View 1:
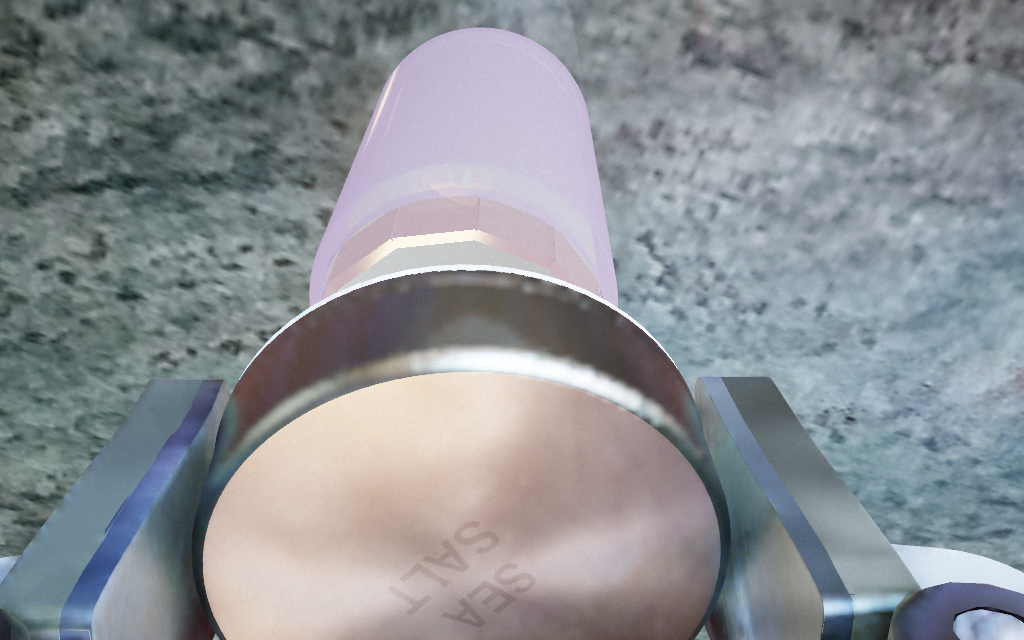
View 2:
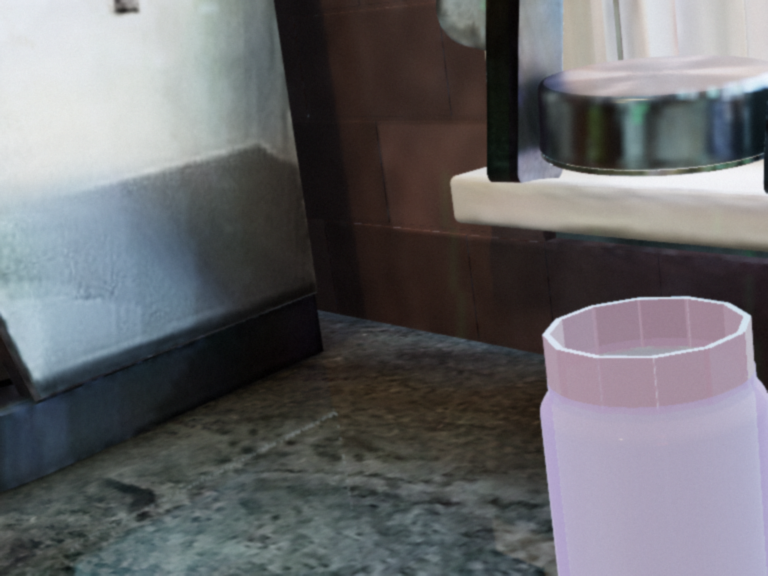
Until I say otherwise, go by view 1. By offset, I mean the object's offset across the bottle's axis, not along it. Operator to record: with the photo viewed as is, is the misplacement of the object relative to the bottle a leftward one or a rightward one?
Rightward
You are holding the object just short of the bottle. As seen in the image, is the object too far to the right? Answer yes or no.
Yes
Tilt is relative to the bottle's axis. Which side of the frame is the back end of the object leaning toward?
Right
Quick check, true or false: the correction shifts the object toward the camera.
False
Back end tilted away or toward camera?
away
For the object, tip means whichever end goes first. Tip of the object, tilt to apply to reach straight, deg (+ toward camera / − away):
-2°
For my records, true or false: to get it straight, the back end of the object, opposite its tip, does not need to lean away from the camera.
True
